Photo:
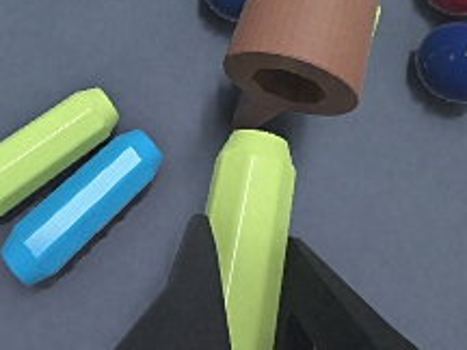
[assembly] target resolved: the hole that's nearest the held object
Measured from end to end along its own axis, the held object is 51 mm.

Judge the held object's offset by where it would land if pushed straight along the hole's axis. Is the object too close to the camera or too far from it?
Too close
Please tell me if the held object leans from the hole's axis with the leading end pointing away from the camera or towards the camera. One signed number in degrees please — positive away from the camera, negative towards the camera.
0
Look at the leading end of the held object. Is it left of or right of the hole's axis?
Left
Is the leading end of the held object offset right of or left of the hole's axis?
Left
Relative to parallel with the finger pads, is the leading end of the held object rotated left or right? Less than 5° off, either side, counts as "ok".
ok
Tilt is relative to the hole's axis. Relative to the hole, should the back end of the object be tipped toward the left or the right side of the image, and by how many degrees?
Toward the left side, 7 degrees
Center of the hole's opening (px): [288, 86]
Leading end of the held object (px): [260, 137]
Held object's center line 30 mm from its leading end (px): [235, 277]
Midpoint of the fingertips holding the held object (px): [238, 249]
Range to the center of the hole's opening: 12.4 cm
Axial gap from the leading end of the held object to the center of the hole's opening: 16.0 mm
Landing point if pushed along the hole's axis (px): [277, 79]
